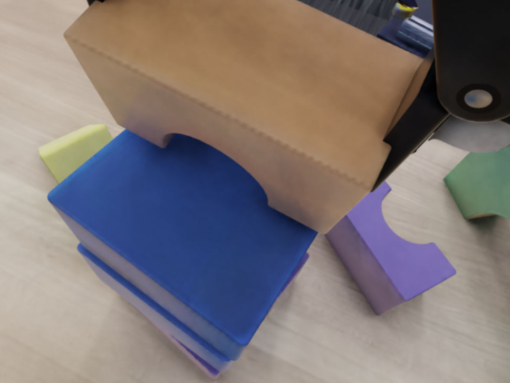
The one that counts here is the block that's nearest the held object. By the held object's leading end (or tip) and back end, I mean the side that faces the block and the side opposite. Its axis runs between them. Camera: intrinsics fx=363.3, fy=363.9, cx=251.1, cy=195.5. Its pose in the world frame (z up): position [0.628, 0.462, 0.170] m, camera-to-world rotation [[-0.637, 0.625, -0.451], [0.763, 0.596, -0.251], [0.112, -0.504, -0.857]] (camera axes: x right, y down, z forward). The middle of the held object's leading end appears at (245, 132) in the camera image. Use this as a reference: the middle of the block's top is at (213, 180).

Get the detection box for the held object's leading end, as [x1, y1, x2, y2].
[116, 45, 372, 236]
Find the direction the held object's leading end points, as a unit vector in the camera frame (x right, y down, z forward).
[-0.04, 0.34, 0.94]
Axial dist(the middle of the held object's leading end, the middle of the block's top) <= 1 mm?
no
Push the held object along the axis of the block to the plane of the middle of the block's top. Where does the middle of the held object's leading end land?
(241, 155)
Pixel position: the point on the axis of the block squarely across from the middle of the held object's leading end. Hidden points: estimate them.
(214, 158)
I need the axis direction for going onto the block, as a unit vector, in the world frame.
[0.00, 0.00, -1.00]
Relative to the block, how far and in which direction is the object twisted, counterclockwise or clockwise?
It's twisted 5° counterclockwise.
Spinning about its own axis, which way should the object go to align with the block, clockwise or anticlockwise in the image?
It should go clockwise.
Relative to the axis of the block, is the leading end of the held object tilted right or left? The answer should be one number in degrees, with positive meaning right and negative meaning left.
4
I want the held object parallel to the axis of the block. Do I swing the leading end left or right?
left
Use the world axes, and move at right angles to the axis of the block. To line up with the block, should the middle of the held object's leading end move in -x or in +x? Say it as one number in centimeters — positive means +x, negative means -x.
1.48
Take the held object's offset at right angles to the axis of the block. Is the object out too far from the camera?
Yes
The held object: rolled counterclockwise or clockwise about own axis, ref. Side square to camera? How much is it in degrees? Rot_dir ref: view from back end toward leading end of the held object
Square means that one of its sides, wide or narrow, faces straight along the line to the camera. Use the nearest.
28° clockwise
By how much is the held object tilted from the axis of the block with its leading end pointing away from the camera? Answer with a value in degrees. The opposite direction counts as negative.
11
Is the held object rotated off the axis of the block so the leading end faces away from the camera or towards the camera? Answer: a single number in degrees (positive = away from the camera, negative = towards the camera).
11
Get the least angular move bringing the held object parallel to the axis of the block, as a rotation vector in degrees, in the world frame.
[4, -11, 0]
